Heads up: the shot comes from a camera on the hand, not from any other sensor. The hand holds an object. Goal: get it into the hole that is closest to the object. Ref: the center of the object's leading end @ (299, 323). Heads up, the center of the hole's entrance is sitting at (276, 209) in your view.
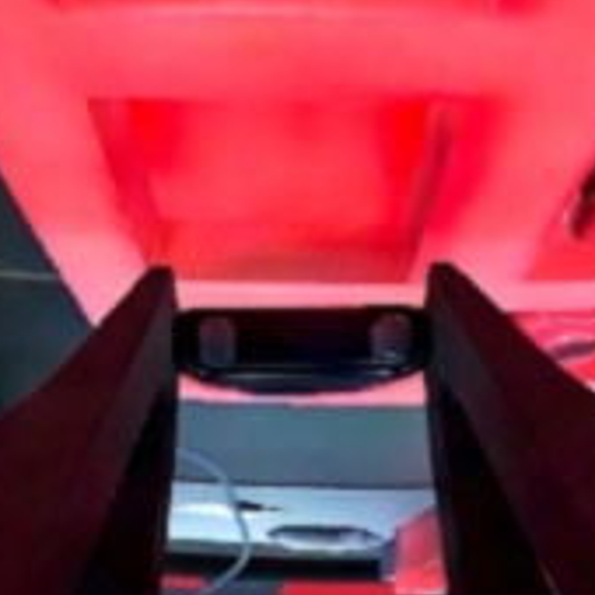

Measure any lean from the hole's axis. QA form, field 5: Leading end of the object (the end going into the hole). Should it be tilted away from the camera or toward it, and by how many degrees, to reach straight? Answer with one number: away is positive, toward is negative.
12.9°
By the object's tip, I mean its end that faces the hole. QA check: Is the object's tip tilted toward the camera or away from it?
The tip is tilted 12.9° toward the camera.
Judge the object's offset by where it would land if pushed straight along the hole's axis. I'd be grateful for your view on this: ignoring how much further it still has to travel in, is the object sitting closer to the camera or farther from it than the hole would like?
farther
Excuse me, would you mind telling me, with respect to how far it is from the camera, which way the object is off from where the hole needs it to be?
Too far from the camera
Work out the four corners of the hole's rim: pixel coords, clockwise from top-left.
(80, 93), (468, 100), (408, 284), (148, 278)
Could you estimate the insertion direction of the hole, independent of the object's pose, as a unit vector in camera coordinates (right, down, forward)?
[0.04, -0.81, 0.58]
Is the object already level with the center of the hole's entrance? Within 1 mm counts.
No
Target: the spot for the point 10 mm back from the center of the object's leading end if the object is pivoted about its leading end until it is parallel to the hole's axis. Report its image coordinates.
(298, 388)
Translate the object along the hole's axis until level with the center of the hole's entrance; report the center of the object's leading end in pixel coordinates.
(302, 215)
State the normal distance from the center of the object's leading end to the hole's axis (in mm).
4.6
